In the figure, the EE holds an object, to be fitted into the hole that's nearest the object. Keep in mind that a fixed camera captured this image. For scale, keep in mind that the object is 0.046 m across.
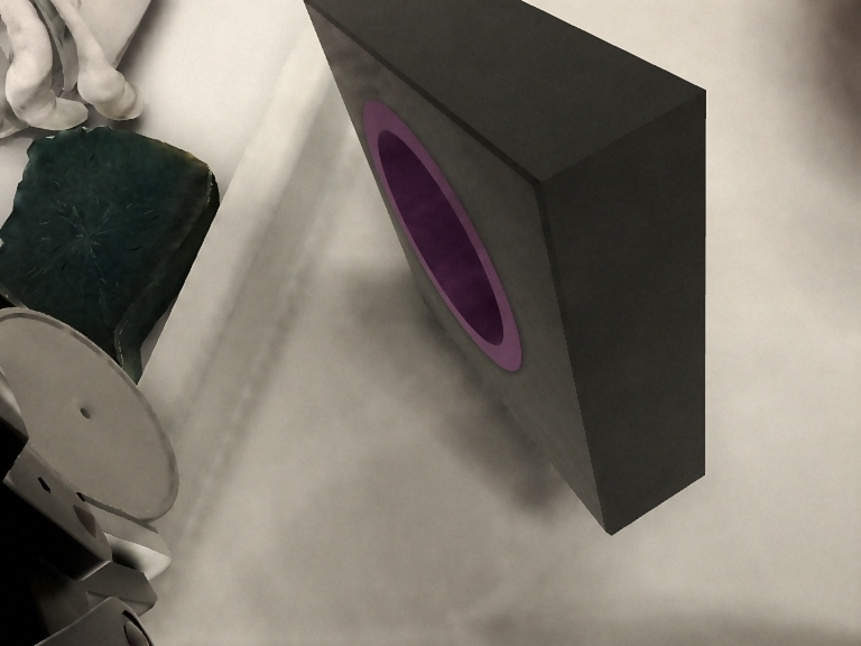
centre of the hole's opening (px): (438, 241)
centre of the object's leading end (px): (90, 409)
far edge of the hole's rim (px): (419, 250)
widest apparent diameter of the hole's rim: 244 px
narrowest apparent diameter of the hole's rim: 50 px
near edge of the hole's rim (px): (464, 229)
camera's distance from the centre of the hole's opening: 14.4 cm
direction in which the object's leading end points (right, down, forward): [0.80, -0.59, -0.03]
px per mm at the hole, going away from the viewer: 1.0
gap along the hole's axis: 71 mm
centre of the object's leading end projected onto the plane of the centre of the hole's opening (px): (430, 221)

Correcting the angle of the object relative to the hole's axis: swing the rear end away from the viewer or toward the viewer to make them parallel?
toward

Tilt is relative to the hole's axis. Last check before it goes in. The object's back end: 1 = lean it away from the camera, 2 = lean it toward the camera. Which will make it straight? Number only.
2

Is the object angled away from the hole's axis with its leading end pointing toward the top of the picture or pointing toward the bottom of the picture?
up

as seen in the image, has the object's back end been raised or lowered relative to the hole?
it's been lowered.

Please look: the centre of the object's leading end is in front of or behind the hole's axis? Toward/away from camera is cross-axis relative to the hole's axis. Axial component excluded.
in front
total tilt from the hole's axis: 12 degrees
